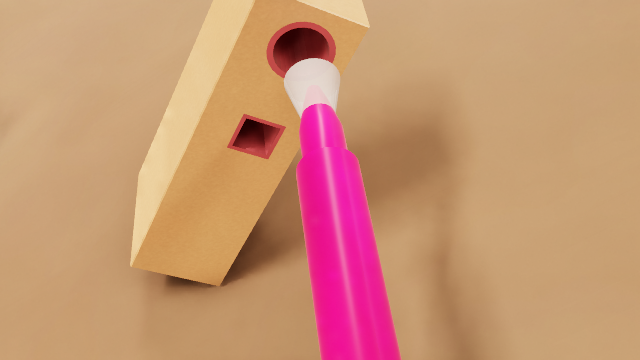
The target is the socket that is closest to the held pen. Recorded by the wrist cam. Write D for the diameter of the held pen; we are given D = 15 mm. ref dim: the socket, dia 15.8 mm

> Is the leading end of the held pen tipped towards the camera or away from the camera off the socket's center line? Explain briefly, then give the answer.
Leading end at (311, 76)
50 mm back along its center line: (336, 217)
If it were straight, that would be at (335, 206)
The difference has a component of 11.8 px away from the camera
At about 3.24 px/mm, that's 11.8 / 3.24 = 3.6 mm
Its tail end leans asin(3.6 / 50) = 4° that way, so its leading end points towards the camera
Final answer: Towards
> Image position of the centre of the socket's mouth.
(301, 52)
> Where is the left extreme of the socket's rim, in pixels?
(273, 57)
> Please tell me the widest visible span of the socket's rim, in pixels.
57
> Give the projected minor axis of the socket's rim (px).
48
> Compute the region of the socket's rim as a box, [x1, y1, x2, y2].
[272, 27, 329, 76]
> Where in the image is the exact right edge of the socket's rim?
(329, 47)
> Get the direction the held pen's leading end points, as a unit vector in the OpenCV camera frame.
[-0.12, -0.72, 0.69]
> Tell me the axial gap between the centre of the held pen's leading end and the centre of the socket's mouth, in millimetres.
13.7
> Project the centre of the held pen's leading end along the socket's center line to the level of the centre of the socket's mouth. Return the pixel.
(306, 48)
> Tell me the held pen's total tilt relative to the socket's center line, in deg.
4
